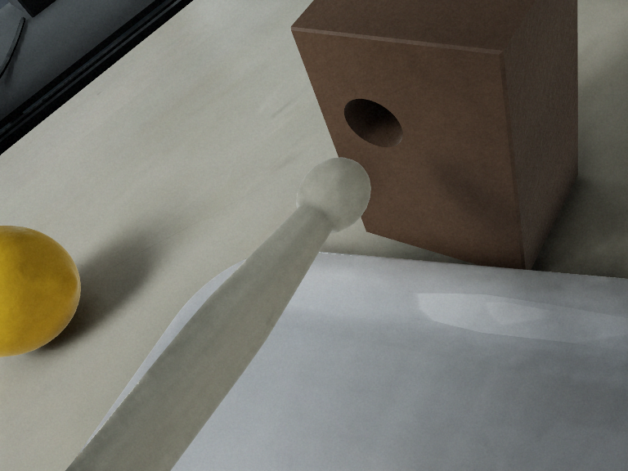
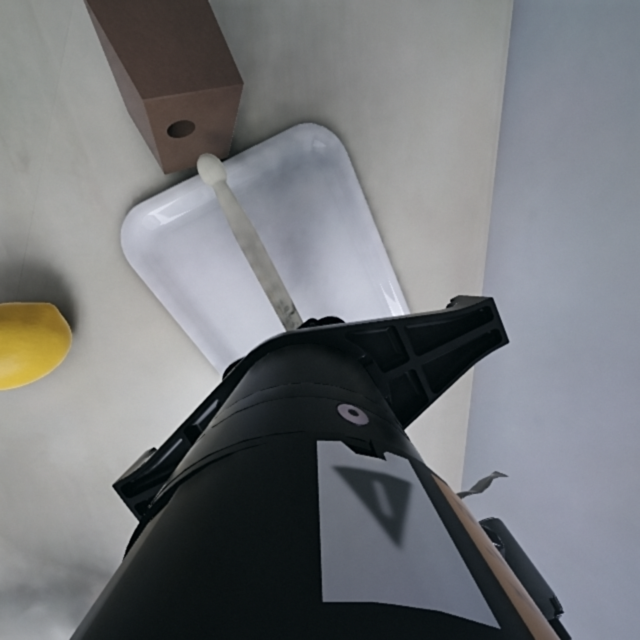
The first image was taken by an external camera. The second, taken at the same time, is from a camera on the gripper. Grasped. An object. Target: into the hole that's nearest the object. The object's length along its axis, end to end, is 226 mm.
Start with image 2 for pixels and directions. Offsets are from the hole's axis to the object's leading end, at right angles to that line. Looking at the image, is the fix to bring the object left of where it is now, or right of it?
The fix is to bring it left.
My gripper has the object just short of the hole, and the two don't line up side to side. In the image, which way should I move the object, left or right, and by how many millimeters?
Left, 4.4 mm
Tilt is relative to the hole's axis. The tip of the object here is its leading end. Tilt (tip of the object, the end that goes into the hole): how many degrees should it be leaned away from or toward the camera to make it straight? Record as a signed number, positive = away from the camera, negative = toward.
-3°
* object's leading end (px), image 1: (355, 167)
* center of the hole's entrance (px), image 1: (372, 123)
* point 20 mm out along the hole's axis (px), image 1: (330, 183)
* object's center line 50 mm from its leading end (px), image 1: (221, 339)
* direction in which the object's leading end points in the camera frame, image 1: [0.54, -0.71, 0.46]
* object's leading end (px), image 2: (203, 155)
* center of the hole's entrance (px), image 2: (181, 129)
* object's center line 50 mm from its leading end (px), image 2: (247, 237)
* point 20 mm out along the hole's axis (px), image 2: (201, 167)
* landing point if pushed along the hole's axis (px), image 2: (188, 126)
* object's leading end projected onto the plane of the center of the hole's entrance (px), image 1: (386, 122)
